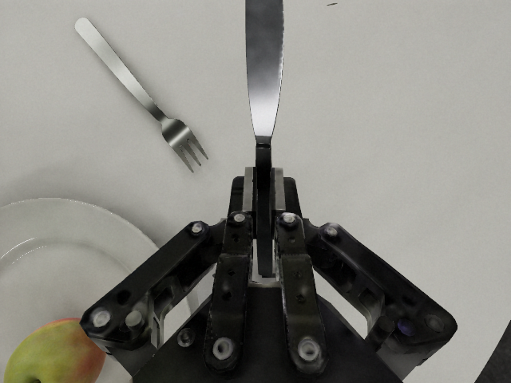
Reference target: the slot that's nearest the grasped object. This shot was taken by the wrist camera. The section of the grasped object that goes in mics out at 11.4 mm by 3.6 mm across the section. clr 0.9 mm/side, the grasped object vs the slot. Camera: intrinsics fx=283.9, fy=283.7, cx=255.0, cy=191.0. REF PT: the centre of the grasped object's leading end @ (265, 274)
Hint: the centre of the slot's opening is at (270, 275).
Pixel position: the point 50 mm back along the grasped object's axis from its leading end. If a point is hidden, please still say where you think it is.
(265, 226)

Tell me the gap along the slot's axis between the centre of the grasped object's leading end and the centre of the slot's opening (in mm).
0 mm

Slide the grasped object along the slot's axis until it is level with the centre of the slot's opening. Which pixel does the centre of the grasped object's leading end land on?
(265, 275)

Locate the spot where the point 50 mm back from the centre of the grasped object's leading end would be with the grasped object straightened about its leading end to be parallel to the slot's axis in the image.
(265, 218)

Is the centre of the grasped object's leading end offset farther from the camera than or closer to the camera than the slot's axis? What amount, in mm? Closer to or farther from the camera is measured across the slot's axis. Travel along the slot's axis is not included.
Farther, 1 mm

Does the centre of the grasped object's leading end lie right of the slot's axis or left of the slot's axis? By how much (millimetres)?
Left, 4 mm

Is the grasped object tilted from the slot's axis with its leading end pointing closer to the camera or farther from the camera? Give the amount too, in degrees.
Farther, 10°

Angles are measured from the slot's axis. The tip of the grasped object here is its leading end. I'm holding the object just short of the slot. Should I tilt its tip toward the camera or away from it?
Toward the camera.

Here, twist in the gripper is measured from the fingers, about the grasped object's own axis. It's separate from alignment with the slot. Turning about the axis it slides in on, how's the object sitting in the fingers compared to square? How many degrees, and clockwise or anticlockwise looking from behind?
12 degrees clockwise

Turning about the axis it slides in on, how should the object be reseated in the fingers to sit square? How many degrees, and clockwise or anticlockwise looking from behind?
12 degrees anticlockwise
